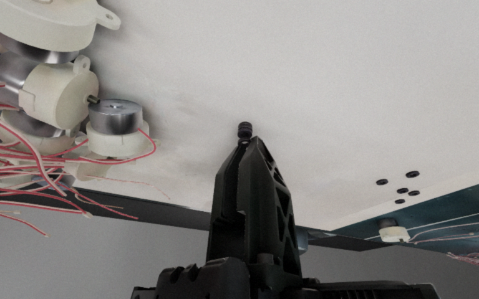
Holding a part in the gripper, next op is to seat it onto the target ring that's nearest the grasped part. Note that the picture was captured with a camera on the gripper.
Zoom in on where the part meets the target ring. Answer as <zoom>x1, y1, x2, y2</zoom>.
<zoom>190, 100, 290, 200</zoom>
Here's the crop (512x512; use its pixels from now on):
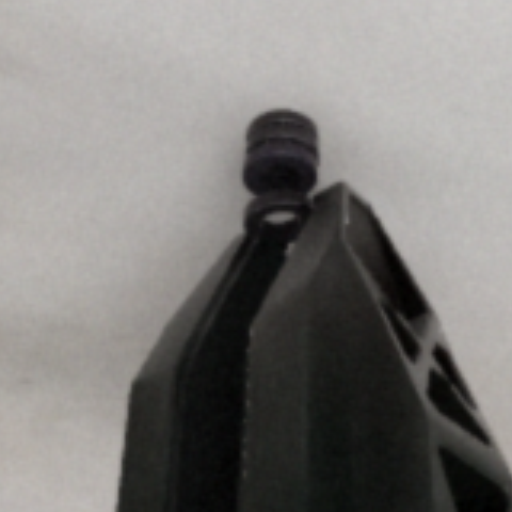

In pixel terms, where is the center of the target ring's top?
(279, 179)

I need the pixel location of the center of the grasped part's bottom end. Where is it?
(279, 211)

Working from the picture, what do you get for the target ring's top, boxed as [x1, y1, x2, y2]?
[242, 153, 318, 203]

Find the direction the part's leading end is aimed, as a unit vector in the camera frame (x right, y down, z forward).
[-0.08, -0.83, 0.55]

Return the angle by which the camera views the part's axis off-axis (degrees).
54°

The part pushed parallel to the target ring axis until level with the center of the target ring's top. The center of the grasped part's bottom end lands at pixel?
(279, 202)

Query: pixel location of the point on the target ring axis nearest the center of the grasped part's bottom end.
(279, 187)

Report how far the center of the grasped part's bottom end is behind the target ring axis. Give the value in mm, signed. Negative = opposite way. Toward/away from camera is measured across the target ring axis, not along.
4.5

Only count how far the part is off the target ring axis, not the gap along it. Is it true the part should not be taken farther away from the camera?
Yes

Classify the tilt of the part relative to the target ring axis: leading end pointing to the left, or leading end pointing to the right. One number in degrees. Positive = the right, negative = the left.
-6

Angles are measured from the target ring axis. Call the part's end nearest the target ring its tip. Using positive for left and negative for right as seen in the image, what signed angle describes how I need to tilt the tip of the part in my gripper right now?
-6°

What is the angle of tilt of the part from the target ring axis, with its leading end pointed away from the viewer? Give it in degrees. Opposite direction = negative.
-4

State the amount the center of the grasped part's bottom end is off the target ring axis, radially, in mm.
4.5 mm
